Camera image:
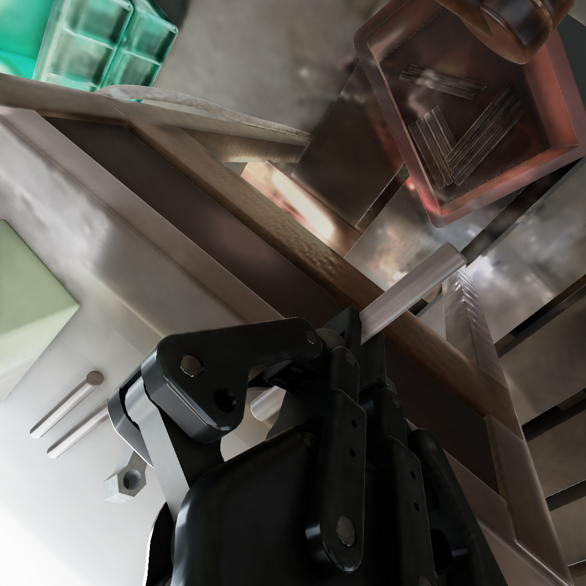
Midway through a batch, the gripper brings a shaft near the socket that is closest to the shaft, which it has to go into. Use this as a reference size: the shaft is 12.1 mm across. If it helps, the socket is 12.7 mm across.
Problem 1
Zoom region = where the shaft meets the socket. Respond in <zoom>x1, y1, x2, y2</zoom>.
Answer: <zoom>100, 290, 380, 570</zoom>
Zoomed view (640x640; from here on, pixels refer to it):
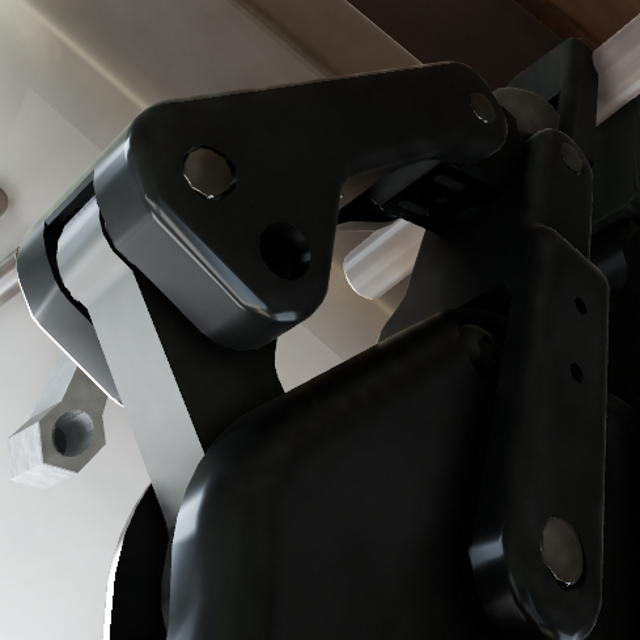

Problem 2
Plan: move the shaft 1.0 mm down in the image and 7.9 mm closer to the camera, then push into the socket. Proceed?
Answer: No. Tilt the shaft's rear end 8.9° down in the image and 8.0° closer to the camera, pivoting on its leading end. Then make that move, and push it straight in.

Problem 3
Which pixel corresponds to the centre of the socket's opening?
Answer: (73, 432)

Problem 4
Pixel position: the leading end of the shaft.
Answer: (361, 276)

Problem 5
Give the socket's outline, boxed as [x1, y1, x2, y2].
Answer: [51, 409, 93, 456]

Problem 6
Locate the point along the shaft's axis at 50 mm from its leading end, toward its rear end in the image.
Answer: (517, 151)

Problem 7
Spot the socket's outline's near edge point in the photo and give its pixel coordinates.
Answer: (52, 443)

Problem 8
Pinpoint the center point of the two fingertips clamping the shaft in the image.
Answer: (574, 93)

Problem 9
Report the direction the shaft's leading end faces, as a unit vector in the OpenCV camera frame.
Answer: [-0.70, 0.64, 0.32]

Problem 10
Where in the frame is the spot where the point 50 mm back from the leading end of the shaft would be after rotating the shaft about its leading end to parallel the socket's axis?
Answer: (524, 190)

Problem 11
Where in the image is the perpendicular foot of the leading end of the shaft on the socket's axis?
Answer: (341, 292)

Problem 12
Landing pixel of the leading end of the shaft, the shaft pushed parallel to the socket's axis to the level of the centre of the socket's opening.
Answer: (96, 417)
